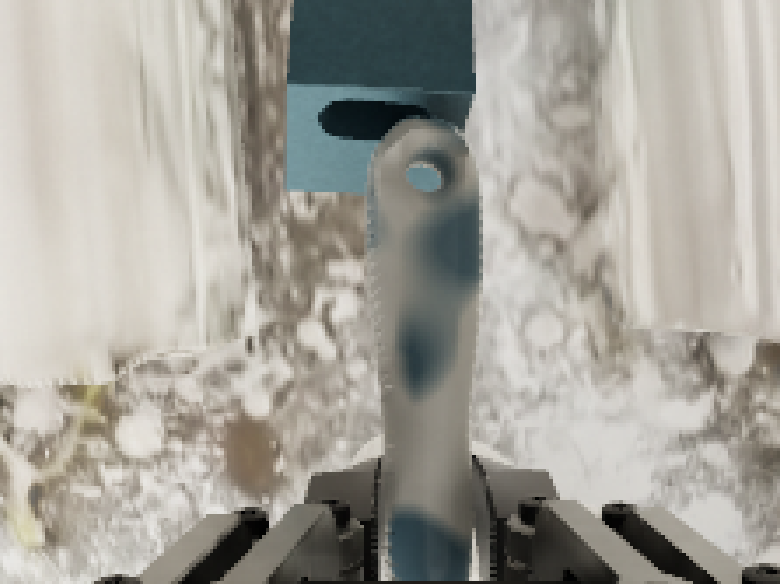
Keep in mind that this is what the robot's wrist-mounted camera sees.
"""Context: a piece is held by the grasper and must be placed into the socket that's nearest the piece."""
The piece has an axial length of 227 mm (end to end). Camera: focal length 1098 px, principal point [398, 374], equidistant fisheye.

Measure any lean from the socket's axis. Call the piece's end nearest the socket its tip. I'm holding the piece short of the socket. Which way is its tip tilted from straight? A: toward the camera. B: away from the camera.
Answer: A

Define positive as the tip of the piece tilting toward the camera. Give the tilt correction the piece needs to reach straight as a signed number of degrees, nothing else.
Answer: -7.8

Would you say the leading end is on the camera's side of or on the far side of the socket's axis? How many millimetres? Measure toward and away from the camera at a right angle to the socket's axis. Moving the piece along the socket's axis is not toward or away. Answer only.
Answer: Camera's side, 3.0 mm

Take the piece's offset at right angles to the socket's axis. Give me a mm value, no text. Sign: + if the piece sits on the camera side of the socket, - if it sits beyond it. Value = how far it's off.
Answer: 3.0

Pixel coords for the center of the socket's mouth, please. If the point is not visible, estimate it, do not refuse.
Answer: [374, 121]

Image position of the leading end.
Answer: [423, 121]

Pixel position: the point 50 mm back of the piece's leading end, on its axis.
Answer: [429, 335]

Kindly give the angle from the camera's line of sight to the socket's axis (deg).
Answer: 57.6°

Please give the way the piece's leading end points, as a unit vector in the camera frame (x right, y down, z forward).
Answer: [-0.02, -0.98, 0.20]

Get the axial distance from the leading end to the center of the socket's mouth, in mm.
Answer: 1.8 mm

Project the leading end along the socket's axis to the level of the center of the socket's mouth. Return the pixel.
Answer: [423, 114]
